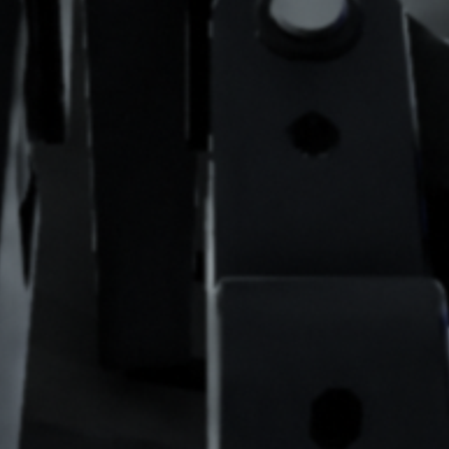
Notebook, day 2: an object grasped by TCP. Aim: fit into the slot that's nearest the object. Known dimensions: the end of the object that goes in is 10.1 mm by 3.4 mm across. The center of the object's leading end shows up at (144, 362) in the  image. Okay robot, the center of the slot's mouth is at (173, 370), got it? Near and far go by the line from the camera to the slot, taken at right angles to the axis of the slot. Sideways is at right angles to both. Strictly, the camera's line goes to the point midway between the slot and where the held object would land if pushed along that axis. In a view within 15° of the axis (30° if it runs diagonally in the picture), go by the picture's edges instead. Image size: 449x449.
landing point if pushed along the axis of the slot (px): (141, 370)
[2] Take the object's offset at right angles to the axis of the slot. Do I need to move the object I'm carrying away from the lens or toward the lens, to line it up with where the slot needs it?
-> I need to move it away from the lens.
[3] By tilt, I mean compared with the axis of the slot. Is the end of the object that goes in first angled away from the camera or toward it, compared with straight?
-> away
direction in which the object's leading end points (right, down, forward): [0.00, 0.75, 0.67]
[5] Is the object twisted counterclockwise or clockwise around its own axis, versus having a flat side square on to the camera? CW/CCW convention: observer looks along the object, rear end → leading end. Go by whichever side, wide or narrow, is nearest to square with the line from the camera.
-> counterclockwise
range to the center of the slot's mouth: 24.8 cm
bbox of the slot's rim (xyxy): [124, 345, 220, 395]
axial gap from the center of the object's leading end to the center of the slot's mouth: 2 mm
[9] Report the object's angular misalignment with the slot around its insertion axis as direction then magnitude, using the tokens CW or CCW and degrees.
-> CCW 7.7
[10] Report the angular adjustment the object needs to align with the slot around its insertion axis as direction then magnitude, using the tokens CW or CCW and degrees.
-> CW 7.7
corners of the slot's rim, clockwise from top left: (126, 345), (220, 362), (220, 395), (124, 378)
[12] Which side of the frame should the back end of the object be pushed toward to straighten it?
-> Right
